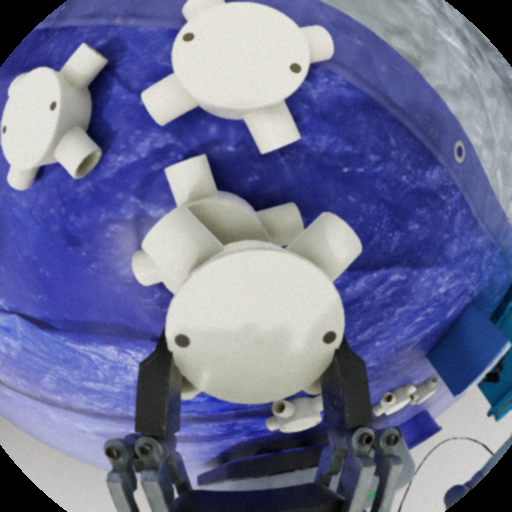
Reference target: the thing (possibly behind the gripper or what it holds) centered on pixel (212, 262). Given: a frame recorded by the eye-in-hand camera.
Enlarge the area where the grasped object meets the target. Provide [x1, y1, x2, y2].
[120, 90, 410, 380]
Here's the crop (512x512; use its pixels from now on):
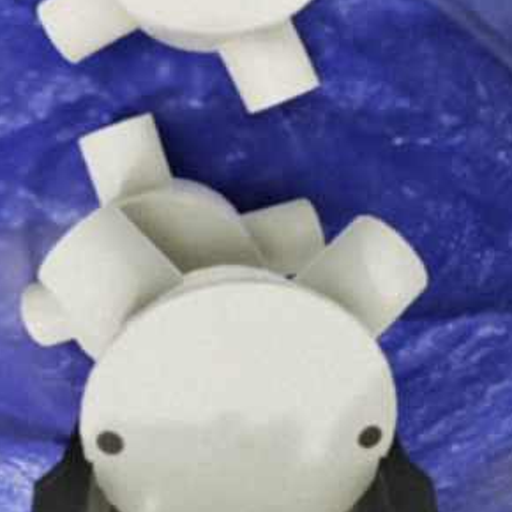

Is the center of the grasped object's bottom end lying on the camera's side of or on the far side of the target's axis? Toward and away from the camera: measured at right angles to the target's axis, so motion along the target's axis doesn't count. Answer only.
Far side

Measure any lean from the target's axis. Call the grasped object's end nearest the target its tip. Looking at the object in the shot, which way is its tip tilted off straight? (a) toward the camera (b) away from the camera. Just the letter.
b

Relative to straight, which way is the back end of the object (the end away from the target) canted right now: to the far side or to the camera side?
Camera side

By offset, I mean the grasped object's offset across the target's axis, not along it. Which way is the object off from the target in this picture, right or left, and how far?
Right, 18.9 mm
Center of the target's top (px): [163, 303]
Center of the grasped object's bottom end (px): [230, 379]
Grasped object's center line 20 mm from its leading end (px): [237, 410]
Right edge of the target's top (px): [271, 300]
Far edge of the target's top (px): [170, 387]
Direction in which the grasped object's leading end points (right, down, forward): [-0.10, -0.16, 0.98]
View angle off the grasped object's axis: 22 degrees
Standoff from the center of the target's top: 19.3 mm
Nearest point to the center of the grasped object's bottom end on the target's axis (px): [159, 338]
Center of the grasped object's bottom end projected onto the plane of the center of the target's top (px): [224, 341]
